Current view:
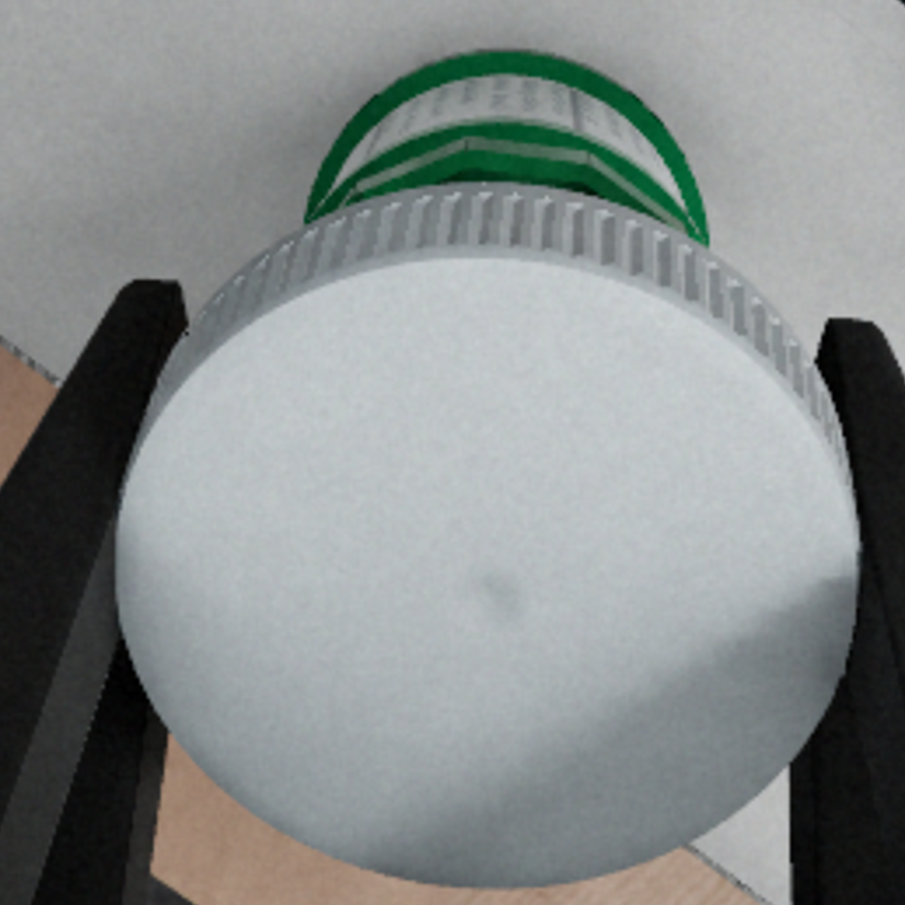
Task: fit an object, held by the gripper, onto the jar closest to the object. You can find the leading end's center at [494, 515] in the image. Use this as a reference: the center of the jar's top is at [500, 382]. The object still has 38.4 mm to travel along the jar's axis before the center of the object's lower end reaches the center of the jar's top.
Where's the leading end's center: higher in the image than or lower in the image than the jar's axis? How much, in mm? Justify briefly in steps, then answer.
Leading end at [494, 515], jar at [500, 382]
Gap along the axis ≈ 38.4 mm
Pushed straight on, it lands at [502, 353]
Its miss has a component of 29.2 px up in the image
Scale that way ≈ 12.94 px/mm
Offset = 29.2 / 12.94 = 2.3 mm
Answer: Higher, 2.3 mm
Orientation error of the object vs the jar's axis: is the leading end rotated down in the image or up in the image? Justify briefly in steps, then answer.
Leading end at [494, 515]
10 mm back along its center line: [485, 609]
If it were straight, that would be at [491, 575]
The difference has a component of 35.7 px down in the image
At about 17.58 px/mm, that's 35.7 / 17.58 = 2.0 mm
Its rear end leans asin(2.0 / 10) = 12° that way, so its leading end points up in the image
Answer: Up
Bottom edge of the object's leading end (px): [501, 801]
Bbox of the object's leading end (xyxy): [139, 182, 849, 801]
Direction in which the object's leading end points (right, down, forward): [0.01, -0.48, 0.88]
